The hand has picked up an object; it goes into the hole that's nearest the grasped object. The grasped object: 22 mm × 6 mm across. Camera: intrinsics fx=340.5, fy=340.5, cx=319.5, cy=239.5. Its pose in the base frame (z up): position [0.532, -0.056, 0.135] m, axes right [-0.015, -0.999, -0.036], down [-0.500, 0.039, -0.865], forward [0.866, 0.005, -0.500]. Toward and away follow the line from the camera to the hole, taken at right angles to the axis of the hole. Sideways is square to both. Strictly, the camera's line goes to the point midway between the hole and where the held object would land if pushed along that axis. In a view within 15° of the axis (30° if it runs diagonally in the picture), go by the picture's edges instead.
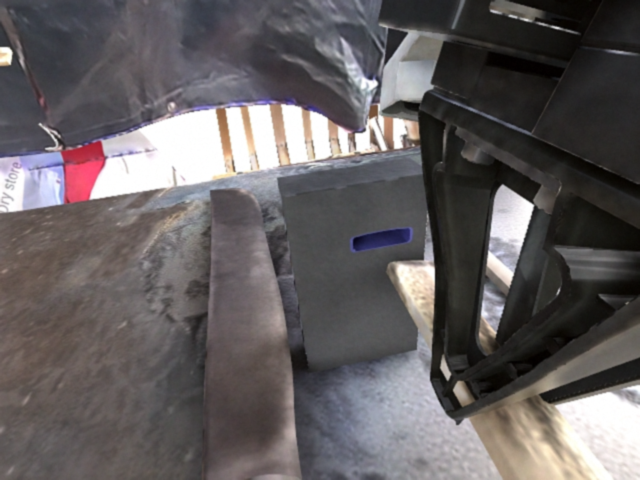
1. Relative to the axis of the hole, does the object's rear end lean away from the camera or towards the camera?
away
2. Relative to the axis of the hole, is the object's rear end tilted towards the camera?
no
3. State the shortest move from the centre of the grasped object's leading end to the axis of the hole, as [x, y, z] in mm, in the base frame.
[-2.0, 11.7, 11.5]
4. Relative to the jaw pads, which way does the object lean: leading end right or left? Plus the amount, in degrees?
0.1° left
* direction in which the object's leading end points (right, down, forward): [-0.18, -0.53, 0.83]
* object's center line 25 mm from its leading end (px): [443, 311]
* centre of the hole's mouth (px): [381, 239]
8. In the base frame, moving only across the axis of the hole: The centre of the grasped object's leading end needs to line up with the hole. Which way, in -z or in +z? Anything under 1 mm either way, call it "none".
+z
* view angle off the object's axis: 44.9°
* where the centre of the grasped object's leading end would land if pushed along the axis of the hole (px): [408, 260]
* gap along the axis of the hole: 4.9 mm
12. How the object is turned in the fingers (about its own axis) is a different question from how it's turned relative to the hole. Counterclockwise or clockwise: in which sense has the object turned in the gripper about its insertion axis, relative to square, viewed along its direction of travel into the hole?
Counterclockwise
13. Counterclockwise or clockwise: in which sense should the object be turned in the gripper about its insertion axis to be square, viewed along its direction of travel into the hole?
Clockwise
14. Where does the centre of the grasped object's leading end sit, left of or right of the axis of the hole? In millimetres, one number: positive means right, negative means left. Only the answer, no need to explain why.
3.5
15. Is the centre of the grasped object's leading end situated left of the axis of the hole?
no
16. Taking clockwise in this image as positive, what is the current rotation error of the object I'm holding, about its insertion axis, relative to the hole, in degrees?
+11.6°
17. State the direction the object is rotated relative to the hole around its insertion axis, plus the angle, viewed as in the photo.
clockwise, 11.6°
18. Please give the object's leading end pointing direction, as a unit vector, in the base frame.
[0.98, 0.16, 0.05]
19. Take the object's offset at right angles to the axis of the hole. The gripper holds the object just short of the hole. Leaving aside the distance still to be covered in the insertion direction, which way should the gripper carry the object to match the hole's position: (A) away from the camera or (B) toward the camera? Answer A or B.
B
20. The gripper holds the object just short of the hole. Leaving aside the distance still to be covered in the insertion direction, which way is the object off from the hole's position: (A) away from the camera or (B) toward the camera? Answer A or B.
A
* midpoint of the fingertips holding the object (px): [475, 393]
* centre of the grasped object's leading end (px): [413, 266]
